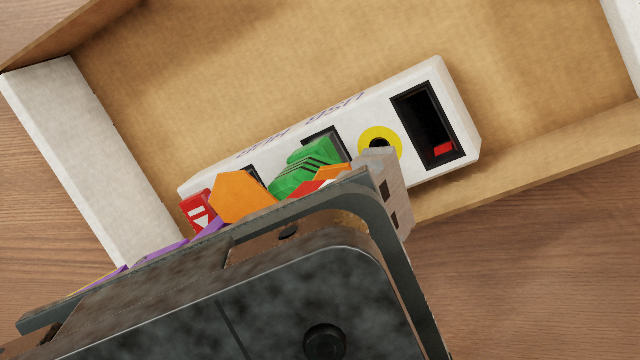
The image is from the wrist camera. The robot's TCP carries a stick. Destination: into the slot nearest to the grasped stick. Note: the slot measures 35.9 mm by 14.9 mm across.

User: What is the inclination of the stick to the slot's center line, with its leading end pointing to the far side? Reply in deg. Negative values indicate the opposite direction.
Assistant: -11

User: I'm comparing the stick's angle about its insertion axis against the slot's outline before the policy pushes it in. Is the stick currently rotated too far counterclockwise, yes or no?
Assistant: No.

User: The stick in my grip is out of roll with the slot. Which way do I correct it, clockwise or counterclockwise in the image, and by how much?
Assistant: Counterclockwise, by 14°.

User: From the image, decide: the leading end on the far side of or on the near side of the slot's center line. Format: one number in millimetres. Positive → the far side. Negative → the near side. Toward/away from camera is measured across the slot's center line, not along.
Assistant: 0

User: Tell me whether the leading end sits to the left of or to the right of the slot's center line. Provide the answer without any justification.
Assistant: Left

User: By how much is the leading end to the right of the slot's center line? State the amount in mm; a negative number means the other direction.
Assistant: -4

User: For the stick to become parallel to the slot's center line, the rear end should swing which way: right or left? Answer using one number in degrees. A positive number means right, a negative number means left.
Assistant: +8

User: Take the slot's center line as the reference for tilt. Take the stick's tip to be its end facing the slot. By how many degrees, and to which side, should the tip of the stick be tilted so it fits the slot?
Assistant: 8° to the left

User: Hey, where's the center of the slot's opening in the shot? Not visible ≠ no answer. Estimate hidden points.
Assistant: x=427, y=126

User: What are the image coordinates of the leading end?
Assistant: x=392, y=184

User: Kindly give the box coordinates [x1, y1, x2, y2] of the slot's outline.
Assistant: [393, 84, 461, 166]

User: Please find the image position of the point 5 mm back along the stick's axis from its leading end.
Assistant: x=387, y=190

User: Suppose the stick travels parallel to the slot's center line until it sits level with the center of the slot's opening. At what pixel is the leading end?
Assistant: x=420, y=123

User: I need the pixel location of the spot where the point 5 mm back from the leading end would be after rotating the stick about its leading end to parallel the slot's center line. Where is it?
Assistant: x=389, y=189

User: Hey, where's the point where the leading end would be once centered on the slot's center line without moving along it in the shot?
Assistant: x=400, y=188
